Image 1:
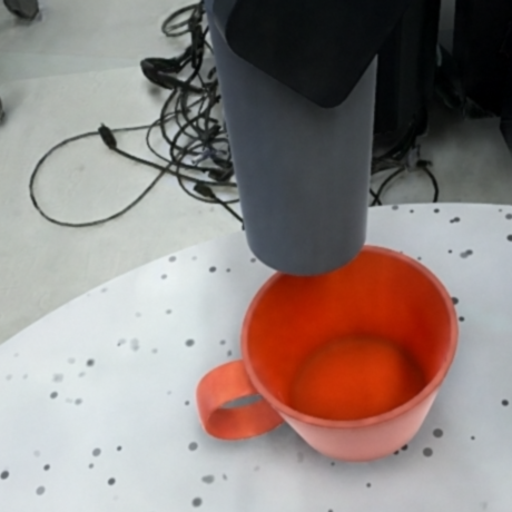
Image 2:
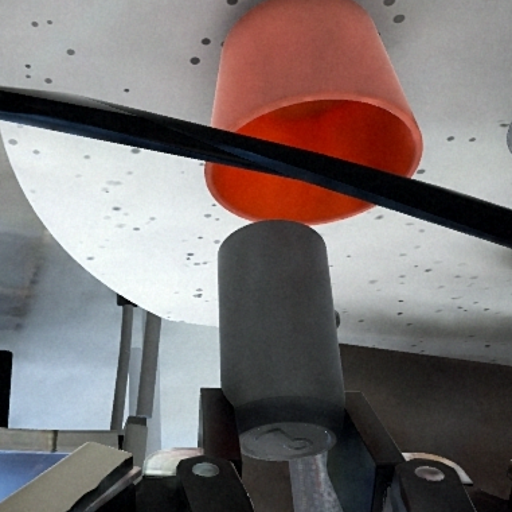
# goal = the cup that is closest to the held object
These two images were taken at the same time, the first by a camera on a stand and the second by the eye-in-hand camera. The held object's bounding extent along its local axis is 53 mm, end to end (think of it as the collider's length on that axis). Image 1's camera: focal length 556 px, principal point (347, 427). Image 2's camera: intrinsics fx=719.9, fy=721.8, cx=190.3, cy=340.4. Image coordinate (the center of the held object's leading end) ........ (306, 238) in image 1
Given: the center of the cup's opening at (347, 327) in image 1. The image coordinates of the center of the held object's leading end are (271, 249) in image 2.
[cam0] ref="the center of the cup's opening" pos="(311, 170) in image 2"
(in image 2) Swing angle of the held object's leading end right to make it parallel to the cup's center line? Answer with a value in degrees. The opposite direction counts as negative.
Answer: 0
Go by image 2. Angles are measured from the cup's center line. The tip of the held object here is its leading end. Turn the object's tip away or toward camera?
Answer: toward
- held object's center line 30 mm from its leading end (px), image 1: (299, 111)
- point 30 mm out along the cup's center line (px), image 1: (334, 246)
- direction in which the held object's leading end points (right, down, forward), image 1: [-0.02, 0.50, 0.87]
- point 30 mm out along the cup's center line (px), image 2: (323, 269)
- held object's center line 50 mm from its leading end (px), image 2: (284, 429)
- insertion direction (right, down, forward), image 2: [-0.03, -0.92, 0.39]
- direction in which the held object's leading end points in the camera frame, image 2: [0.00, -0.86, 0.51]
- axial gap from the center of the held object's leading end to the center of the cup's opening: 22 mm
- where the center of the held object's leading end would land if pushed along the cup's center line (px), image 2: (264, 176)
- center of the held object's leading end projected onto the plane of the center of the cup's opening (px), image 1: (320, 298)
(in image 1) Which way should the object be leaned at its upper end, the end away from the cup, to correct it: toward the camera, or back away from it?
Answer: Toward the camera
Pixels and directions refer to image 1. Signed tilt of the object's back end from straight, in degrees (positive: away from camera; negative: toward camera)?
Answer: +4°
